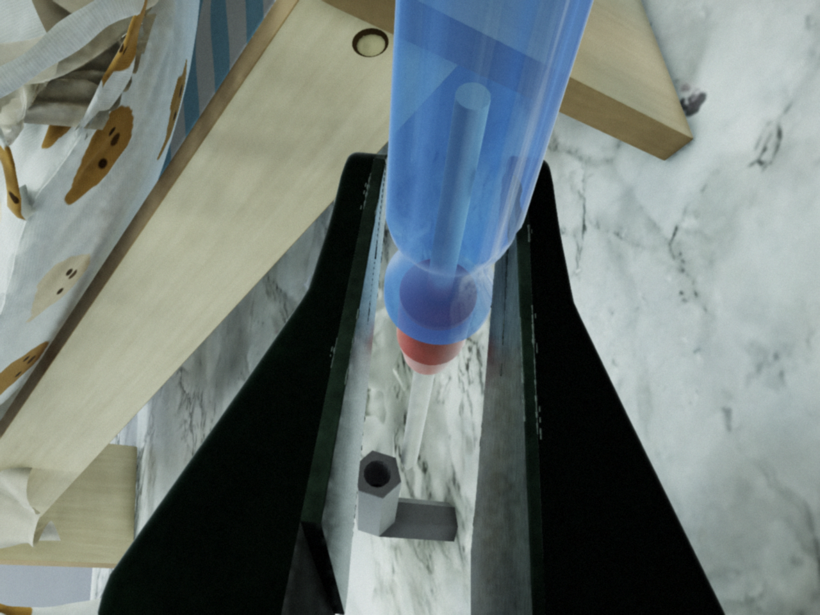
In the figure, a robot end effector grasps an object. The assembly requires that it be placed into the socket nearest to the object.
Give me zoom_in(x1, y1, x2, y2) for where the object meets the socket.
zoom_in(320, 360, 480, 520)
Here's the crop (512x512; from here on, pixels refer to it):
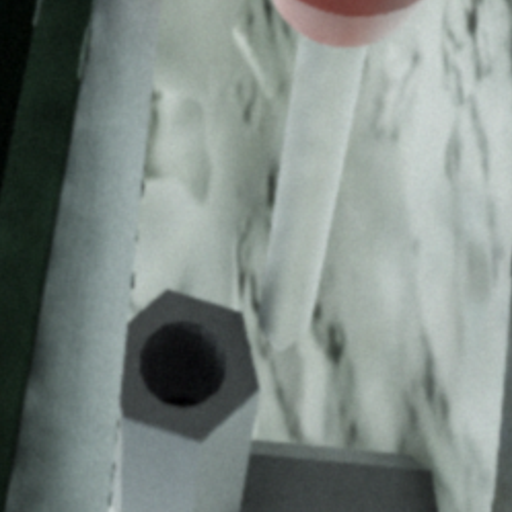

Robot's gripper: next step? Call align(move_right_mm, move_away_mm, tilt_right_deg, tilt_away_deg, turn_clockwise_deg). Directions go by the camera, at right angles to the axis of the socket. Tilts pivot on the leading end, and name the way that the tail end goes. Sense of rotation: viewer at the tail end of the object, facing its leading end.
align(-8.7, -2.4, 0, 0, 0)

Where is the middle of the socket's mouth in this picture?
(183,363)

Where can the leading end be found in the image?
(279,343)

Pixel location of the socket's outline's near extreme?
(177,406)

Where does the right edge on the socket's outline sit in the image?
(227,369)

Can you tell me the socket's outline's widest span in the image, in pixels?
88

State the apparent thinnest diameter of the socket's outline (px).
85

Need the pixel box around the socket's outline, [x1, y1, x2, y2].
[139, 321, 226, 406]

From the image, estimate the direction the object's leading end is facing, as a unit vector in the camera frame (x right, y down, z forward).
[-0.05, 0.46, 0.89]

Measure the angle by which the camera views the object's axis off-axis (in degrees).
17

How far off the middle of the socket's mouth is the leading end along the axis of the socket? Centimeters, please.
0.22 cm

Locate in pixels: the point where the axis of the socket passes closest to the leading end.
(183,356)

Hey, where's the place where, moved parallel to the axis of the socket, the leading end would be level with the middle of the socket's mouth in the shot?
(278,350)

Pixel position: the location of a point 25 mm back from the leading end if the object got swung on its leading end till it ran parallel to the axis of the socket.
(295,256)
